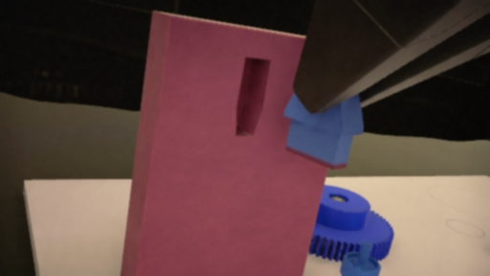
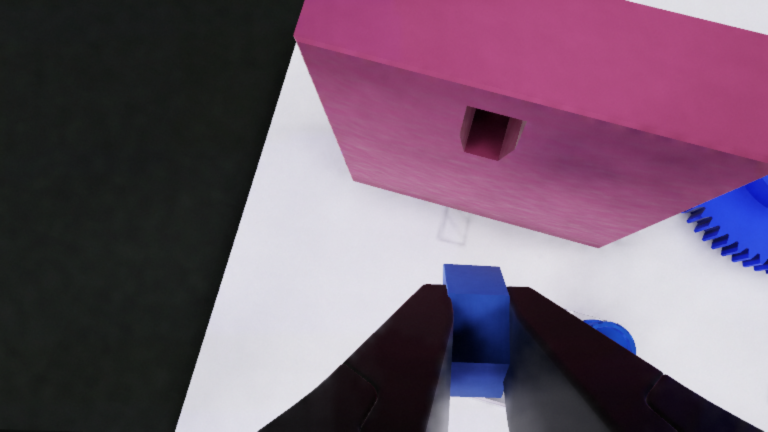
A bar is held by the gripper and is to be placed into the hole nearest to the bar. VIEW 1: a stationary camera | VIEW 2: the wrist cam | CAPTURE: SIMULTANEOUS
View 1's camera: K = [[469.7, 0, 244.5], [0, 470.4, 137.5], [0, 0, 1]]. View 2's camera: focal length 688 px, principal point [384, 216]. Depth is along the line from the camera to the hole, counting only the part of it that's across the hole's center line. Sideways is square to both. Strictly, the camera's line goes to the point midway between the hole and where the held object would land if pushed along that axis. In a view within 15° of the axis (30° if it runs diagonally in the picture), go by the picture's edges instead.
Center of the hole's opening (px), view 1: [251, 98]
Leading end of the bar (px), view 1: [295, 106]
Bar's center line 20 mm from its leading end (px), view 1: [350, 123]
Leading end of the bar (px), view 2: [472, 263]
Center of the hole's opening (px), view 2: [488, 137]
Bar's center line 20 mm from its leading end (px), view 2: [472, 388]
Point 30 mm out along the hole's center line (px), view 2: [443, 304]
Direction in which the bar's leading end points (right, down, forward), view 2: [0.02, -0.98, 0.19]
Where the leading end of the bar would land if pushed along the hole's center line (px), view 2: [506, 136]
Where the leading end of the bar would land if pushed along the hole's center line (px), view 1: [260, 89]

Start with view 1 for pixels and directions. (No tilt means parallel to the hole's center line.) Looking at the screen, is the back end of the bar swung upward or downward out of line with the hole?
upward

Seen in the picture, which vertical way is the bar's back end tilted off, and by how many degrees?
Up, 6°

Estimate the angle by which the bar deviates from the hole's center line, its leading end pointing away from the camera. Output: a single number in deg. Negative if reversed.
-14

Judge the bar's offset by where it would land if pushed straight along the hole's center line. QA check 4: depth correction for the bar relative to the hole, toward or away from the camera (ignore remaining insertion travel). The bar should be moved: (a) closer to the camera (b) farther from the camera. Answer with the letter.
a

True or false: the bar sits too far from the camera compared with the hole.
True

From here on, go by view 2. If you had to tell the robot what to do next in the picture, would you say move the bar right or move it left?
I'd say move it left.
